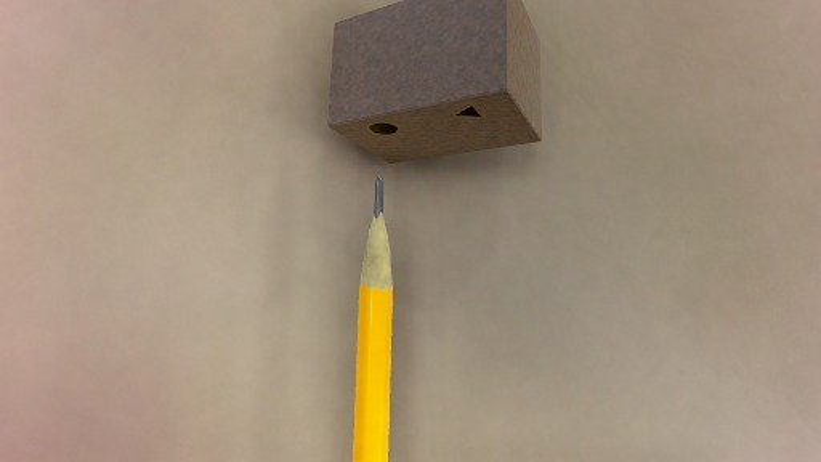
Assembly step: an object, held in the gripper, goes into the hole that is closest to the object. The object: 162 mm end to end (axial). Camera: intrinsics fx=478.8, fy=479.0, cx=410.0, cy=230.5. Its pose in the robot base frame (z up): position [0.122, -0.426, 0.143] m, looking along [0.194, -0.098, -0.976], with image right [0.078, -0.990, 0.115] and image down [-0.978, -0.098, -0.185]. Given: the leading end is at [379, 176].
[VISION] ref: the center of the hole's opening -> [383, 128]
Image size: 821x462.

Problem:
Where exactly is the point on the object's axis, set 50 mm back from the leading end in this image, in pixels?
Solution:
[372, 399]
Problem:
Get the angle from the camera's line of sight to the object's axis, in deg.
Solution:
73°
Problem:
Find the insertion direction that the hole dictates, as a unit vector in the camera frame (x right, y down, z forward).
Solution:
[0.03, -0.98, 0.19]
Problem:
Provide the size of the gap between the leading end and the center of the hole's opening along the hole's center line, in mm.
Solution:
15.1 mm
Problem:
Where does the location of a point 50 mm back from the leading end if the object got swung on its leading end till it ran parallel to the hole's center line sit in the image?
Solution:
[369, 399]
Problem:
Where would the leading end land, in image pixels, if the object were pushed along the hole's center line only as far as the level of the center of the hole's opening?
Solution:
[382, 116]
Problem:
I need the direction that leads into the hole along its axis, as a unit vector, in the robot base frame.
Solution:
[1.00, 0.05, 0.00]
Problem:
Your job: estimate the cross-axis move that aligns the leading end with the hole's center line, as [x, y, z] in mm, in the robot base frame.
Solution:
[0.0, -0.7, -7.7]
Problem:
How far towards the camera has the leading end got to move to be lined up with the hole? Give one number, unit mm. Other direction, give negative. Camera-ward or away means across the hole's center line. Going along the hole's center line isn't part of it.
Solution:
-7.7
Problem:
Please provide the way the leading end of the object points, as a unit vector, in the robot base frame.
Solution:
[1.00, 0.06, 0.00]
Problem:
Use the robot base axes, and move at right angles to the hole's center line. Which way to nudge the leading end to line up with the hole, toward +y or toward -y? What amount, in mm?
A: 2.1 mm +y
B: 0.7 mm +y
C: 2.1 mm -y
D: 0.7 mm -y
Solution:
D
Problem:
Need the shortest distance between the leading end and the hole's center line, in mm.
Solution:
7.7 mm
